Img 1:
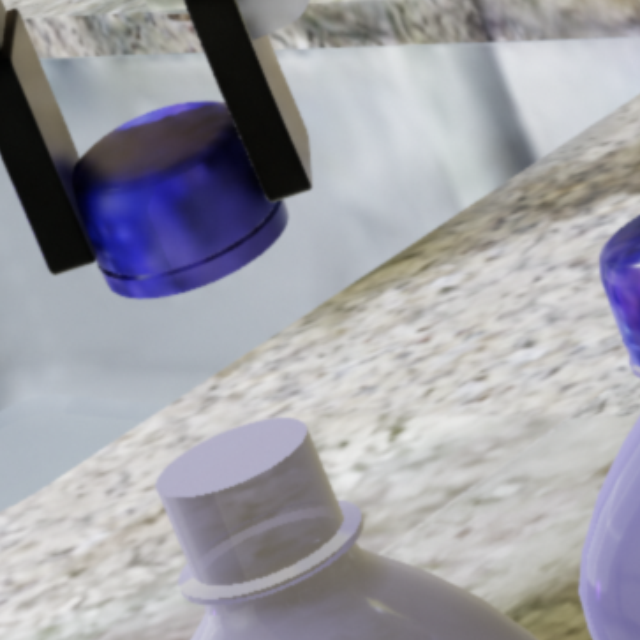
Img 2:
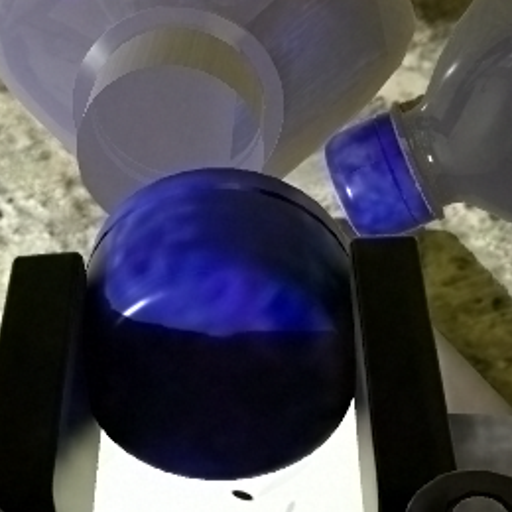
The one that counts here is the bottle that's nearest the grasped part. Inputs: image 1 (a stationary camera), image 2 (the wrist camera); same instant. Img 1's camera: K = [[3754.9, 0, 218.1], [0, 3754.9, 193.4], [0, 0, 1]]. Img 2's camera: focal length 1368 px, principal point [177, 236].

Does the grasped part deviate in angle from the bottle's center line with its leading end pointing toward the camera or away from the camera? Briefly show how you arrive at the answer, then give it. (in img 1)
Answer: If it were straight, the grasped part would be seen about 74° from end-on
It's seen about 66° from end-on
Its tail end leans 74 - 66 = 8° toward the camera, so its leading end points away from the camera
Answer: Away
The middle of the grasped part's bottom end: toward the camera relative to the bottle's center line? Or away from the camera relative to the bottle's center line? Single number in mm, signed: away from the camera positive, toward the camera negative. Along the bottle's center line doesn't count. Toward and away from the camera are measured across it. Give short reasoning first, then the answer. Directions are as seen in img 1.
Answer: Img 1: leading end at [197, 246], bottle at [231, 456]
Img 2: leading end at [219, 280], bottle at [169, 154]
Let g be the gap along the axis, d the offset away from img 1's camera, and s the offset to the right in img 1
s ≈ 7.7 mm
In img 1 it looks 32.4 mm out along the axis: 0.94 g + 0.34 d = 32.4
In img 2 it looks 13.5 mm out along the axis: 0.41 g - 0.84 d - 0.36 s = 13.5
Solving: g = 35.3 mm, d = -2.2 mm
Answer: -2.2
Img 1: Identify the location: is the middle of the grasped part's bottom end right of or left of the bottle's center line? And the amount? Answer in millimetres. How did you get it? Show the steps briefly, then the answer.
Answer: Leading end at [197, 246], bottle at [231, 456]
Gap along the axis ≈ 35.3 mm
Pushed straight on, it lands at [277, 442]
Its miss has a component of 48.5 px right
Scale that way ≈ 6.28 px/mm
Offset = 48.5 / 6.28 = 7.7 mm
Answer: 7.7 mm right
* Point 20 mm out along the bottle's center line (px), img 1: [185, 346]
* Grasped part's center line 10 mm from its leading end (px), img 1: [174, 191]
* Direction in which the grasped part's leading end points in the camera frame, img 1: [0.35, 0.85, 0.39]
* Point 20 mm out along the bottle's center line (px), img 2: [159, 218]
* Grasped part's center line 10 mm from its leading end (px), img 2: [219, 334]
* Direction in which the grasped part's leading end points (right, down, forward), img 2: [0.04, -0.56, 0.83]
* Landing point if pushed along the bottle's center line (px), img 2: [228, 157]
